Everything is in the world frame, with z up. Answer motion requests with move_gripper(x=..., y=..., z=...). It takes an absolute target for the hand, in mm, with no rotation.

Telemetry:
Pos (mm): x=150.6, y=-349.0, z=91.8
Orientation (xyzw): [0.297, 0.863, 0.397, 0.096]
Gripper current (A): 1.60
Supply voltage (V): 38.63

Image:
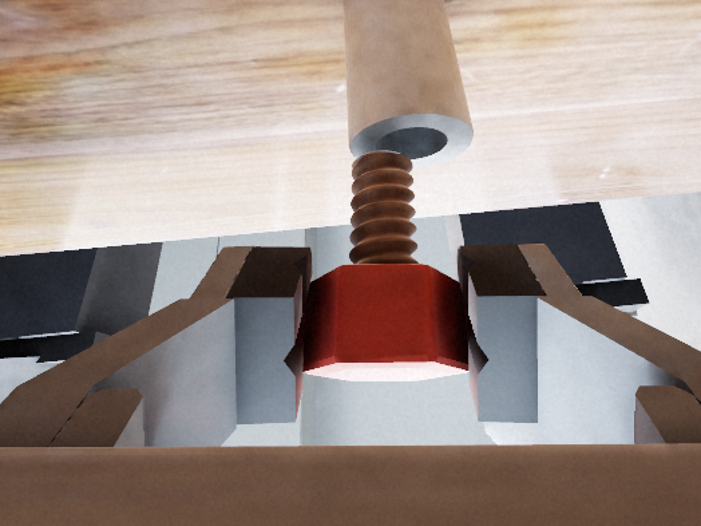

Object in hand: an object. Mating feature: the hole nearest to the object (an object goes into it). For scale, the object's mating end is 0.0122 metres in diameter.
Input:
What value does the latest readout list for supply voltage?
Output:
38.63 V
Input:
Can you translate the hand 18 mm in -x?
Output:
move_gripper(x=132.6, y=-349.0, z=91.8)
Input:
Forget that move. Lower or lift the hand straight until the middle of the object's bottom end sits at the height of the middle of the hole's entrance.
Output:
move_gripper(x=150.6, y=-349.0, z=88.8)
